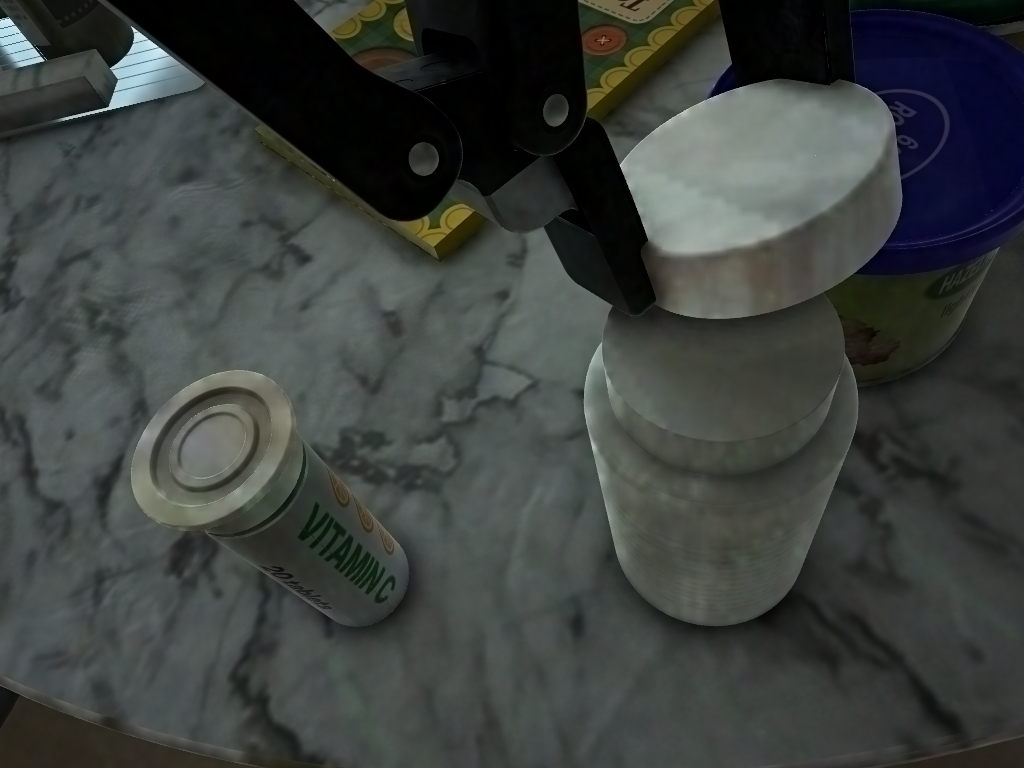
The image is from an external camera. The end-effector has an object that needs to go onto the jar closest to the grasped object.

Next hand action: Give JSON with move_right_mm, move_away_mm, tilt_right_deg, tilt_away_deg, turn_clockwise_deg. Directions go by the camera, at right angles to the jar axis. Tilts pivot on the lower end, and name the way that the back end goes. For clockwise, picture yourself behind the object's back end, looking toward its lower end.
{"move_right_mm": -4.3, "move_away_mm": -20.1, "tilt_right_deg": 16, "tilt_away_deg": -8, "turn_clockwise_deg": 0}
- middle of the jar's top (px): (718, 337)
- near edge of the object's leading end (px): (741, 318)
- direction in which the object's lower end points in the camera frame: [0.42, 0.64, 0.65]
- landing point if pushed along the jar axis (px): (751, 251)
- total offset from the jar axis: 20.5 mm
